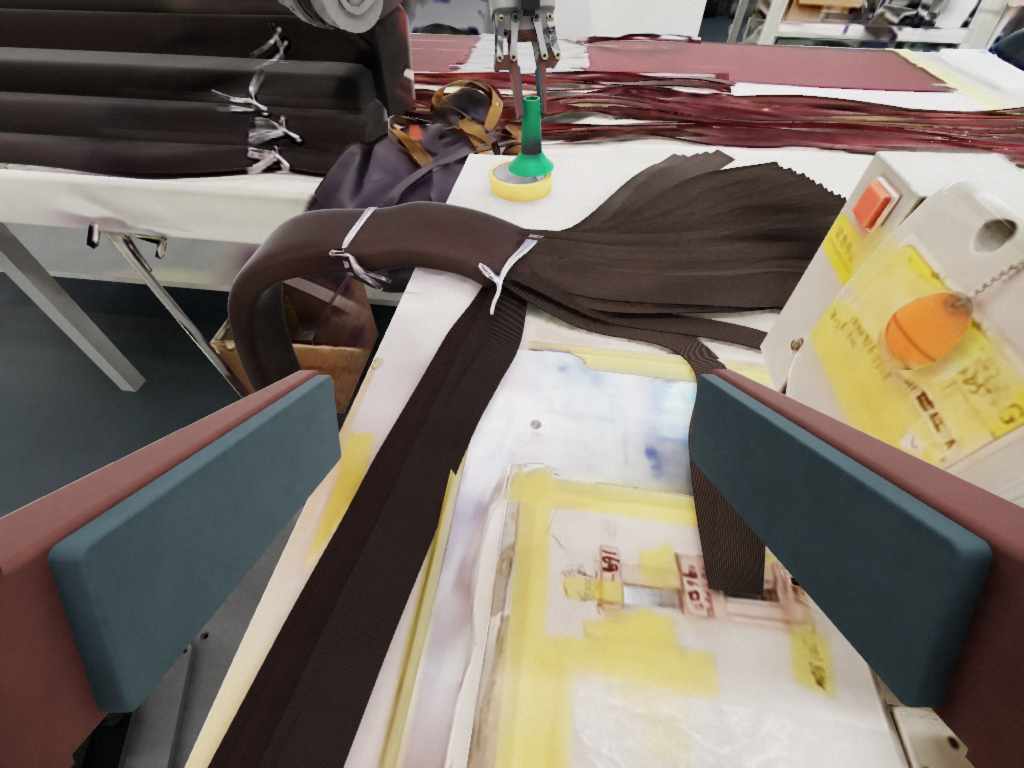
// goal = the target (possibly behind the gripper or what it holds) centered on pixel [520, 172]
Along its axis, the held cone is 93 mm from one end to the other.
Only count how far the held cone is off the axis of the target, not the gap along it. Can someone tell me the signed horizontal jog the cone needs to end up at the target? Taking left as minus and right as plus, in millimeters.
-16.6 mm

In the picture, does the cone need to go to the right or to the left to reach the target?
It needs to go to the left.

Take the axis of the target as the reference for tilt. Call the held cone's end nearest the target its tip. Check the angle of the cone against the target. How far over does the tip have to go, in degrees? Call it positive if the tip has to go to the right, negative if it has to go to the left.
-2.1°

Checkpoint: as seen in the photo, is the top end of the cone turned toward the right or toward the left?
left

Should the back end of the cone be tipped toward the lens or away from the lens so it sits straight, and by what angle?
Toward the lens, 2.1°

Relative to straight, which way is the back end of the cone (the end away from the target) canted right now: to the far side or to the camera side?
Far side
